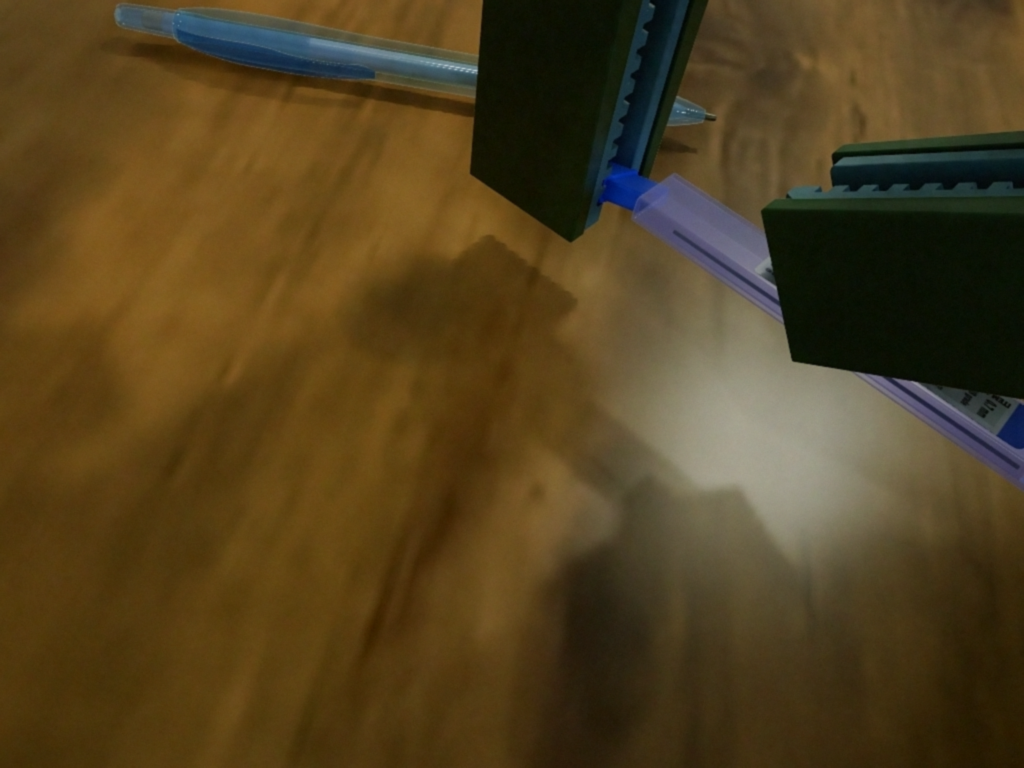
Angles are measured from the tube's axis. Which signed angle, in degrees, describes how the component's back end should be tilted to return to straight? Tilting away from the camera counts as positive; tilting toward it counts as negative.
-8.5°

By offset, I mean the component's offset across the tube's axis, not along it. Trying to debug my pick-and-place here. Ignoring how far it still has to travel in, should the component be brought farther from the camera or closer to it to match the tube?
Closer

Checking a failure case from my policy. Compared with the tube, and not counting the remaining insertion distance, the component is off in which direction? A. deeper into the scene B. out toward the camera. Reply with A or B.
A

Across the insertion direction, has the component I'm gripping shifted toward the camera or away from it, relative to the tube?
It has shifted away from the camera.

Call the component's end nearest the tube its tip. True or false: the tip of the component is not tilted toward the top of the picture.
False
